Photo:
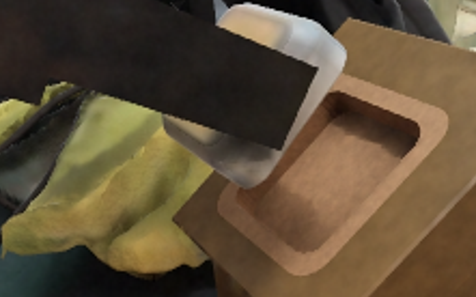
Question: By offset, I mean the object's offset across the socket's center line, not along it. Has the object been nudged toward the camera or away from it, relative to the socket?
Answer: Away from it
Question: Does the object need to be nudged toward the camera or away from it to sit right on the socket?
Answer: Toward it
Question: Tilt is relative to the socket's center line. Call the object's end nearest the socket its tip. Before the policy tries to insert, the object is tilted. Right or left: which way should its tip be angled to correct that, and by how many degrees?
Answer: Left, 8 degrees
